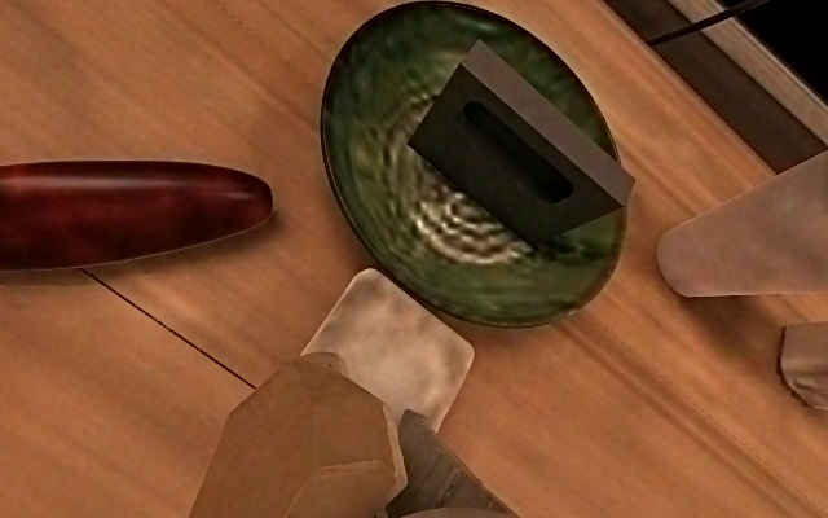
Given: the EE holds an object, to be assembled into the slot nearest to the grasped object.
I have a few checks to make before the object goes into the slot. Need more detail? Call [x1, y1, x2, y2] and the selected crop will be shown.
[300, 0, 750, 450]
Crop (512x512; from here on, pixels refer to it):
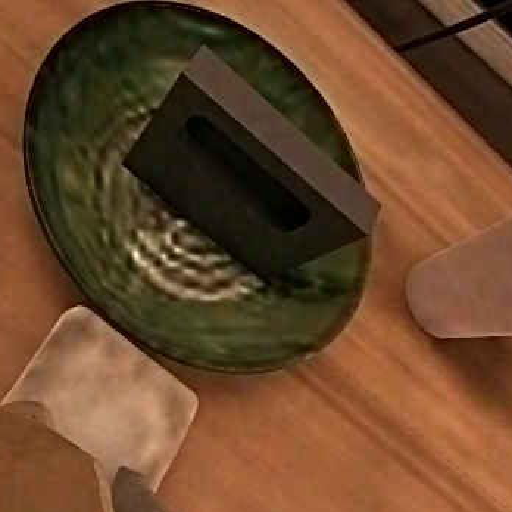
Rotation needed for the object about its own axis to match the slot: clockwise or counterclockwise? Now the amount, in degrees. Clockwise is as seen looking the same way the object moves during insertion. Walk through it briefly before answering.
Across its leading end, its midline runs from x=77, y=305 to x=192, y=395
Matched to the slot, that would run from x=75, y=306 to x=195, y=395
So it's rolled about 5° clockwise
So: Counterclockwise, 5°
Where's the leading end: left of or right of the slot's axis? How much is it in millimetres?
Left, 0.3 mm
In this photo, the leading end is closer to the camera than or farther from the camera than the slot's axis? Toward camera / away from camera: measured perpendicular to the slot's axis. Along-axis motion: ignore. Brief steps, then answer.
Leading end at x=136, y=352, slot at x=242, y=177
Gap along the axis ≈ 91.2 mm
Pushed straight in, it lands at x=222, y=210
Its miss has a component of 38.1 px farther from the camera
Scale that way ≈ 1.42 px/mm
Offset = 38.1 / 1.42 = 26.8 mm
So: Farther
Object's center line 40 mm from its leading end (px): x=87, y=434
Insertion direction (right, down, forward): [0.50, -0.76, 0.41]
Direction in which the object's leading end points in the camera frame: [0.50, -0.76, 0.40]
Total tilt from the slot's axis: 1°
